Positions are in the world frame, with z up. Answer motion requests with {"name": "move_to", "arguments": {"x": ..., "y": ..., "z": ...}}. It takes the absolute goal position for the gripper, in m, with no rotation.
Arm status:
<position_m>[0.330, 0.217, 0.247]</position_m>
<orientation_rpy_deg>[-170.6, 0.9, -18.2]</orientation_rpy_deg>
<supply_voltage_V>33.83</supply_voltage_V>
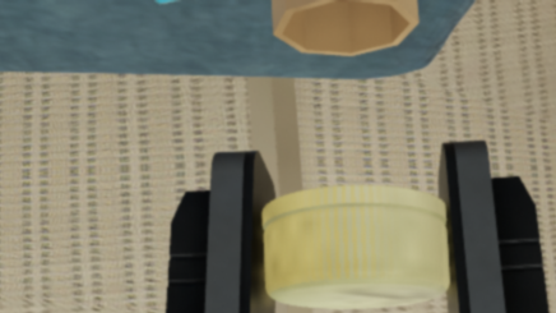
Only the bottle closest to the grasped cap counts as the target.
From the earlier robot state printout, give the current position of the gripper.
[0.330, 0.217, 0.247]
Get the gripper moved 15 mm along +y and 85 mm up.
{"name": "move_to", "arguments": {"x": 0.330, "y": 0.232, "z": 0.332}}
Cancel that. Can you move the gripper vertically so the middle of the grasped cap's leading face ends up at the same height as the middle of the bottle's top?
{"name": "move_to", "arguments": {"x": 0.330, "y": 0.217, "z": 0.215}}
